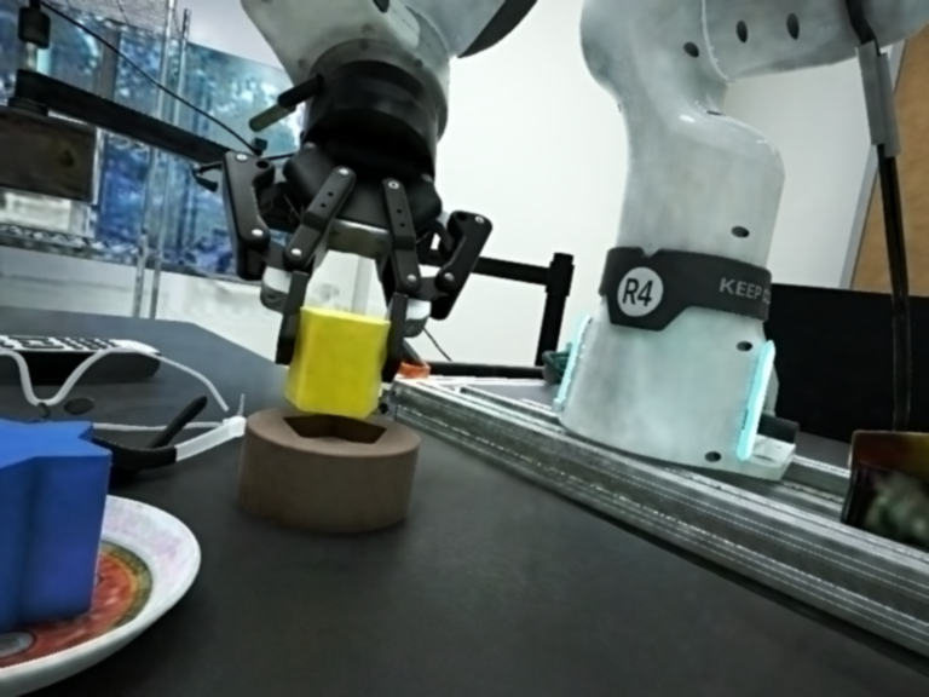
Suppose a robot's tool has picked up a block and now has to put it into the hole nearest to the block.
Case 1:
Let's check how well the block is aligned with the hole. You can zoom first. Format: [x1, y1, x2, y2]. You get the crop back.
[150, 290, 390, 530]
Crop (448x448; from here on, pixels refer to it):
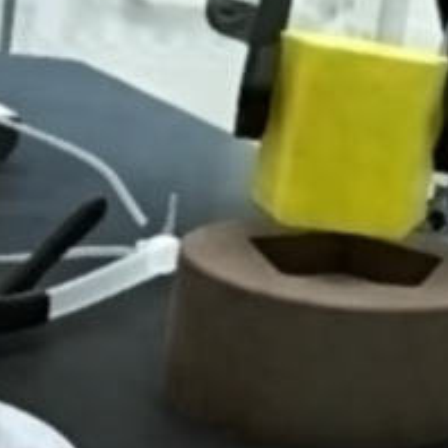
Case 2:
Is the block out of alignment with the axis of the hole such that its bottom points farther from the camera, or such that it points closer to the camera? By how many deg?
closer, 0.3 deg
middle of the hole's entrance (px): (348, 256)
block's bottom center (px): (340, 214)
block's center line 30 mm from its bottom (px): (361, 87)
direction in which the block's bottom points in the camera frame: [-0.18, 0.98, 0.09]
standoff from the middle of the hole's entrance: 9 mm
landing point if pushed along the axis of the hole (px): (334, 252)
